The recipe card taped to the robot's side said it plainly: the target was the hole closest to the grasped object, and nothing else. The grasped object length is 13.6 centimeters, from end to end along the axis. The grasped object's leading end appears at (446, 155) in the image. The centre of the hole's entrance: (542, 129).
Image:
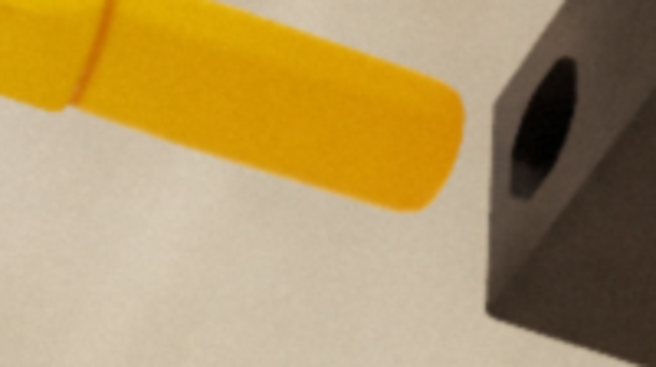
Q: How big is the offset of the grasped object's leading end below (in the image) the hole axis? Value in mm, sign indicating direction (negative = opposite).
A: 4.4
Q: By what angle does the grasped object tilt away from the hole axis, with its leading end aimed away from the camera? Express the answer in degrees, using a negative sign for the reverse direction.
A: -2
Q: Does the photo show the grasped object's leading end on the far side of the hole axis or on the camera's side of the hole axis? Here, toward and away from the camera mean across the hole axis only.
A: camera's side
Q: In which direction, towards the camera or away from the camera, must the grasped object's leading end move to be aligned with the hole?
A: away
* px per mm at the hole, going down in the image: 12.4
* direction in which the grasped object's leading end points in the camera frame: [0.95, 0.30, 0.12]
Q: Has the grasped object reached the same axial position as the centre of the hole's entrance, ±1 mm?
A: no
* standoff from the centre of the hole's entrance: 7.4 mm
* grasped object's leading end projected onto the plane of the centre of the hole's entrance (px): (530, 183)
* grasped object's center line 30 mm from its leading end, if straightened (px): (97, 40)
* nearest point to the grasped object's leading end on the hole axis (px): (459, 102)
